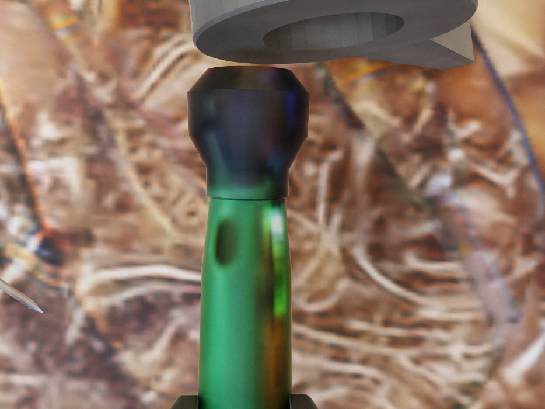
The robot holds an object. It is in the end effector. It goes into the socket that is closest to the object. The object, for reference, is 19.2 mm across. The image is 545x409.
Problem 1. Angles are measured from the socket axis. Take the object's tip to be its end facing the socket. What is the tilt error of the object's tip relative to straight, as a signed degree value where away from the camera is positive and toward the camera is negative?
-4°

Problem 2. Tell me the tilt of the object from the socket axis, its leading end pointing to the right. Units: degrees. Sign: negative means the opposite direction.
7

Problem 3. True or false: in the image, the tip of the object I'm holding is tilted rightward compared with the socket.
True

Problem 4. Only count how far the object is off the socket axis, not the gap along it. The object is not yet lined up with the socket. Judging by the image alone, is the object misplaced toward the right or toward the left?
Toward the left
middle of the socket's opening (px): (332, 33)
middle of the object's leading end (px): (249, 70)
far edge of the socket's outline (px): (330, 48)
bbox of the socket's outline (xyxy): [261, 12, 405, 50]
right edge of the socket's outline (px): (404, 25)
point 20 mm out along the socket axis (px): (345, 160)
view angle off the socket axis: 77 degrees
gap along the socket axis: 4 mm
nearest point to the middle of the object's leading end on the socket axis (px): (335, 61)
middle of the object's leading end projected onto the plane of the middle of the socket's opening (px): (246, 42)
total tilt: 8 degrees
